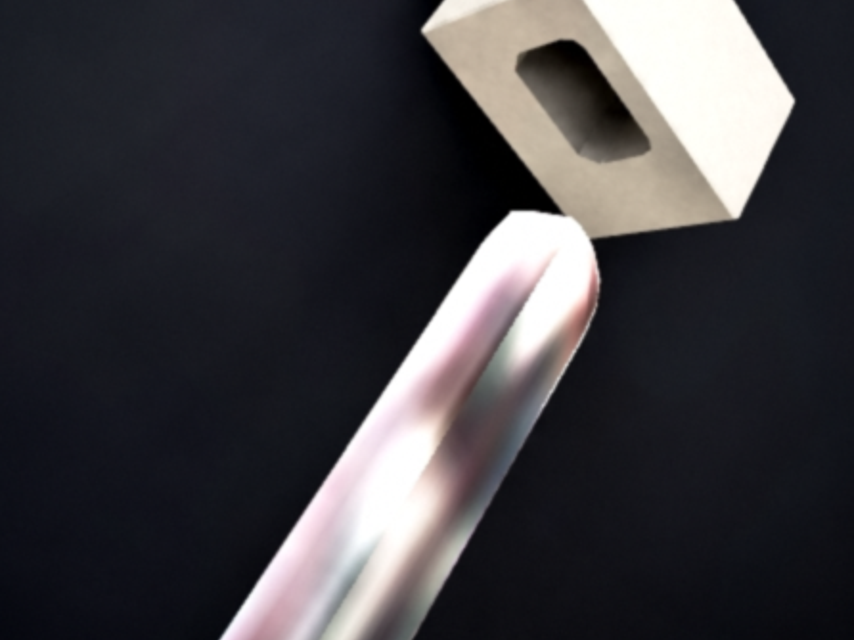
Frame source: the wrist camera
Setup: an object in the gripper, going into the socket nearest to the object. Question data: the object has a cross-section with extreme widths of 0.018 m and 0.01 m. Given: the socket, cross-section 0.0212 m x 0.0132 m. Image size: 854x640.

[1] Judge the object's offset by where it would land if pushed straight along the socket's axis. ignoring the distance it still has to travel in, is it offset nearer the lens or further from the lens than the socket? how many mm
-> nearer the lens, 3.3 mm
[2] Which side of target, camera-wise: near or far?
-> Near.
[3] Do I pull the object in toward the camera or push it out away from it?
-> Push it out away from the camera, 3.3 mm.
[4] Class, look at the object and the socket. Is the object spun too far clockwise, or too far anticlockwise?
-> clockwise
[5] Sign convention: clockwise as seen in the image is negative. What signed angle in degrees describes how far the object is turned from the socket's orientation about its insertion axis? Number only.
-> -20
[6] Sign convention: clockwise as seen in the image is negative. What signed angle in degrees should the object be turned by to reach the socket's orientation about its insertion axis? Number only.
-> 20
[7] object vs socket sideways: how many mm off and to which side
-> 7.4 mm, right
